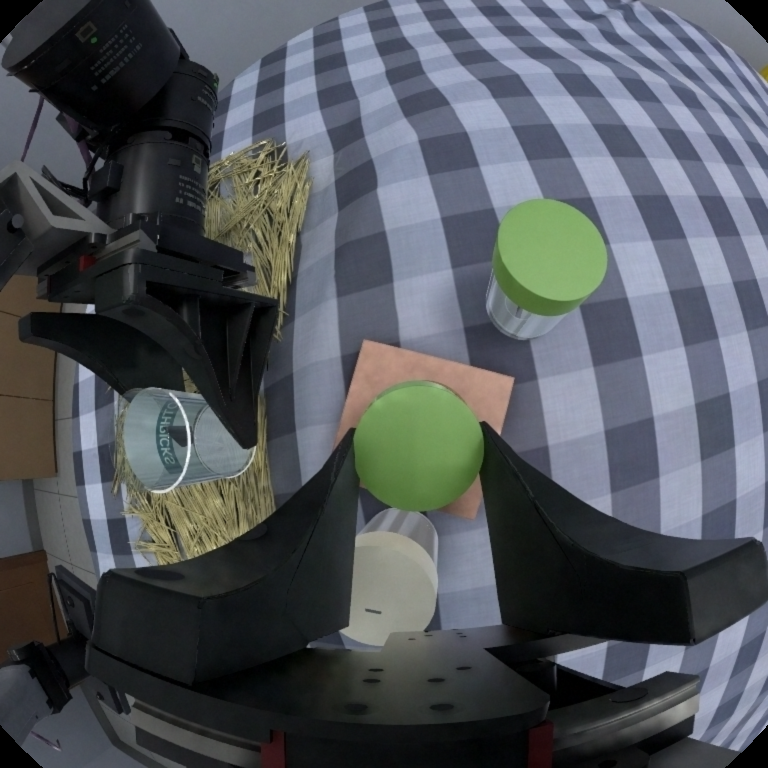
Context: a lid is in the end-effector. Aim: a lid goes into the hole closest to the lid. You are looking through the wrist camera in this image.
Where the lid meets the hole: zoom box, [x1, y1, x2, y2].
[330, 320, 540, 530]
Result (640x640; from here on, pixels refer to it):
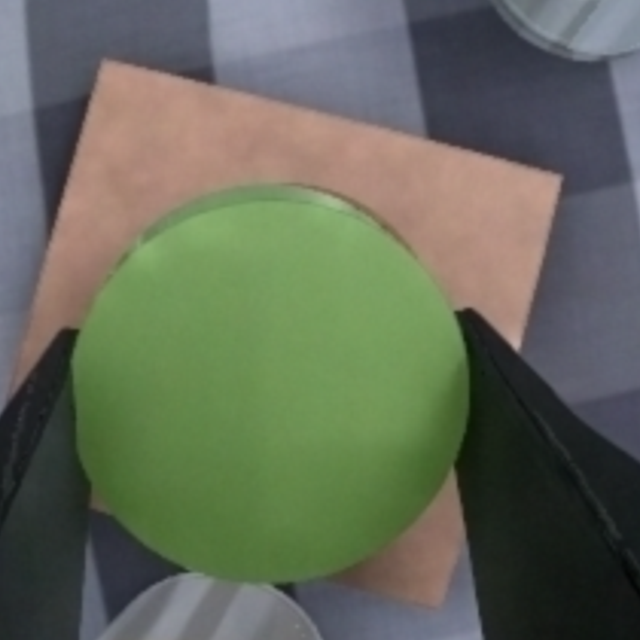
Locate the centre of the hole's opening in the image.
[283, 338]
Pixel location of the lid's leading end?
[264, 359]
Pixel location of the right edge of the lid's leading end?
[438, 352]
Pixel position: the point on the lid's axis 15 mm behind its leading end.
[268, 387]
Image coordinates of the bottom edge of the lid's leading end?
[263, 521]
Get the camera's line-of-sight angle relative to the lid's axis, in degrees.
14
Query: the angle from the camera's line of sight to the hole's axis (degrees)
4
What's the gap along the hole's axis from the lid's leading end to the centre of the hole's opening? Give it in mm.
Hard to tell from nearly end-on: probably 25 to 45 mm. A look from the side would settle it.
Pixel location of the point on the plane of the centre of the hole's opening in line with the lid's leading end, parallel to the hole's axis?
[282, 350]
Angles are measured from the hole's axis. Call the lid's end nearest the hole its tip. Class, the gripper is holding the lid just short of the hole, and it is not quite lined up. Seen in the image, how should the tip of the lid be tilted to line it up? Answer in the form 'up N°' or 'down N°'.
down 12°
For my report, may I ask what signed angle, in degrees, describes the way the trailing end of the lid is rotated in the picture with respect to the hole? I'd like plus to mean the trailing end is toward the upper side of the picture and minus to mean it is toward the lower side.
-12°
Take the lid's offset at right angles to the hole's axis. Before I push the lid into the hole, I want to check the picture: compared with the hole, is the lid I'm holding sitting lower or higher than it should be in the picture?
lower
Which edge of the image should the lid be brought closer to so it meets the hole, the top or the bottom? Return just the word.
top
